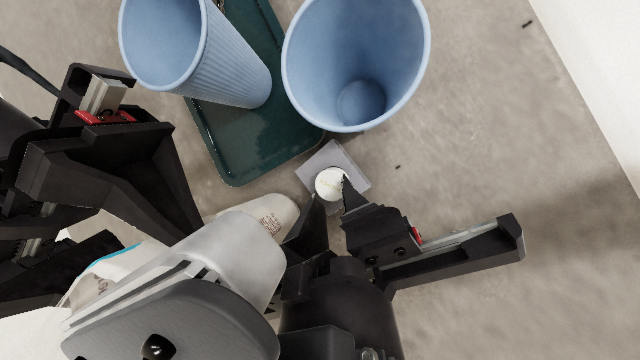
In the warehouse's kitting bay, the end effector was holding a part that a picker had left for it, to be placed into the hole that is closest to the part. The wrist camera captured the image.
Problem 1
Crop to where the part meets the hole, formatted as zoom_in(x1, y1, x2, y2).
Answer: zoom_in(290, 130, 390, 230)
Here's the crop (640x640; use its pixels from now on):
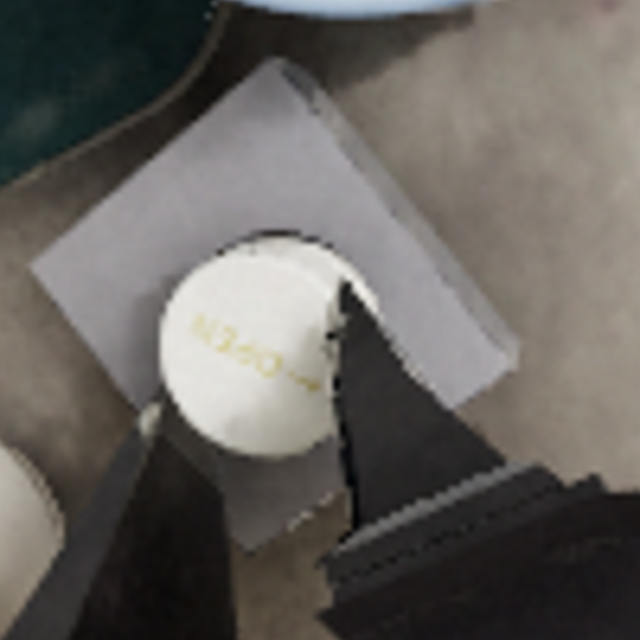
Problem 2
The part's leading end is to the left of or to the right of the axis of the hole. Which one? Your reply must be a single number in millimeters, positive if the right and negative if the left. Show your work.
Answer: Leading end at x=285, y=335, hole at x=278, y=328
Gap along the axis ≈ 10.1 mm
Pushed straight in, it lands at x=298, y=327
Its miss has a component of 19.9 px to the right
Scale that way ≈ 6.16 px/mm
Offset = 19.9 / 6.16 = 3.2 mm
So: 3.2
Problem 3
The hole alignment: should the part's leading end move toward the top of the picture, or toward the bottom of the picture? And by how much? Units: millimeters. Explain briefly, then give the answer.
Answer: Leading end at x=285, y=335, hole at x=278, y=328
Gap along the axis ≈ 10.1 mm
Pushed straight in, it lands at x=298, y=327
Its miss has a component of 2.1 px toward the top of the picture
Scale that way ≈ 6.21 px/mm
Offset = 2.1 / 6.21 = 0.3 mm
So: Down, 0.3 mm
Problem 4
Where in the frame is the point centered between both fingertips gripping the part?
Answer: x=278, y=360
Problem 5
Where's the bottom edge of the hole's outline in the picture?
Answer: x=277, y=425
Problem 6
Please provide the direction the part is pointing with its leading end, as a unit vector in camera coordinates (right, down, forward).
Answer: [0.35, -0.20, 0.91]
